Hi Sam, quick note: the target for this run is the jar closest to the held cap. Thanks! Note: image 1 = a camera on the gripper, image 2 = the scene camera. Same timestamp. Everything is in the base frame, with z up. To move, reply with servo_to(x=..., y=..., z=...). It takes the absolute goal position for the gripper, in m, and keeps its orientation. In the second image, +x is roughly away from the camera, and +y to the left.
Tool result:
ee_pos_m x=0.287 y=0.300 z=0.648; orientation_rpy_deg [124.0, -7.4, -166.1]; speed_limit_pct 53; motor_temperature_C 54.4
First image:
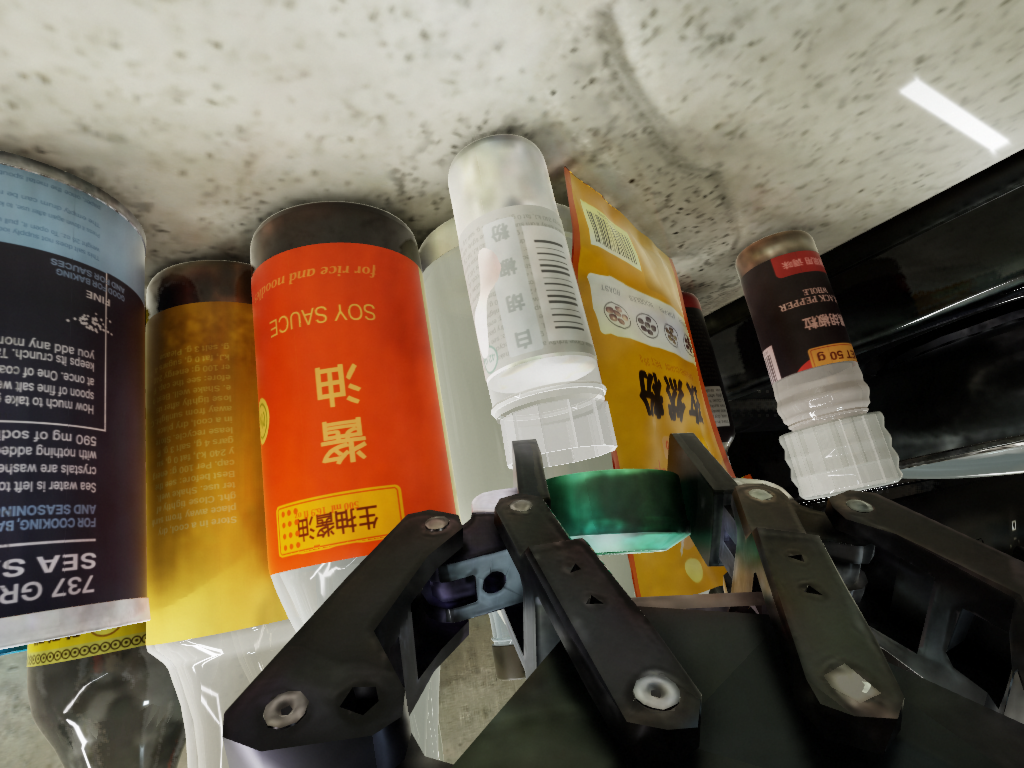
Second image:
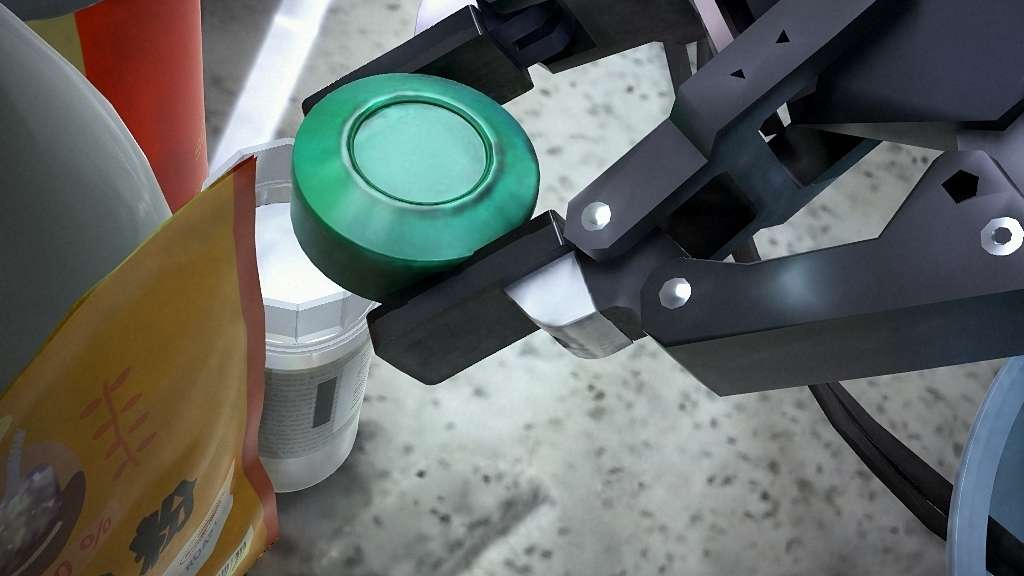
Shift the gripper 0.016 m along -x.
servo_to(x=0.271, y=0.300, z=0.648)
